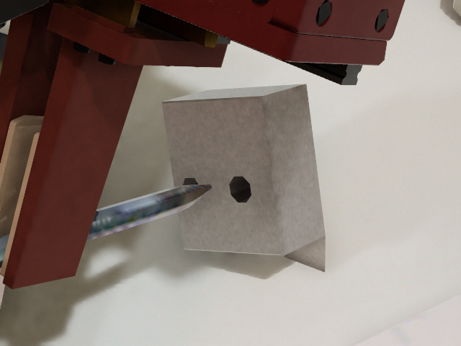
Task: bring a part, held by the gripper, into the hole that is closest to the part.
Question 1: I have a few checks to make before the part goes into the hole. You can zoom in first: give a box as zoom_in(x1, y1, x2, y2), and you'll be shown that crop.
zoom_in(150, 90, 290, 230)
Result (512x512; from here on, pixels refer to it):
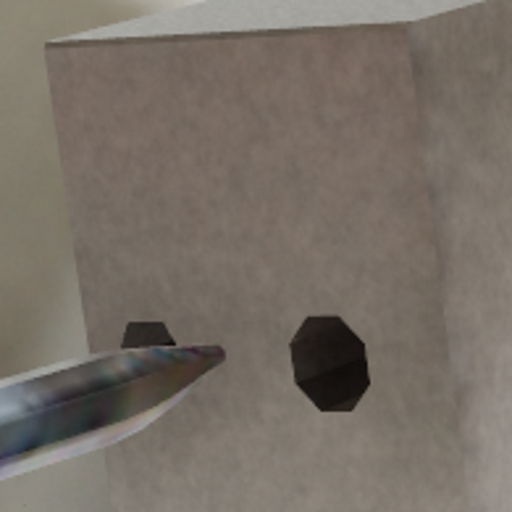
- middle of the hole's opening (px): x=329, y=363
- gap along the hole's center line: 14.2 mm
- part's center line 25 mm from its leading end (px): x=32, y=422
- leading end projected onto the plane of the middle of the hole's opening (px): x=319, y=316
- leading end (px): x=221, y=353
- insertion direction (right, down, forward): [0.61, -0.22, 0.76]
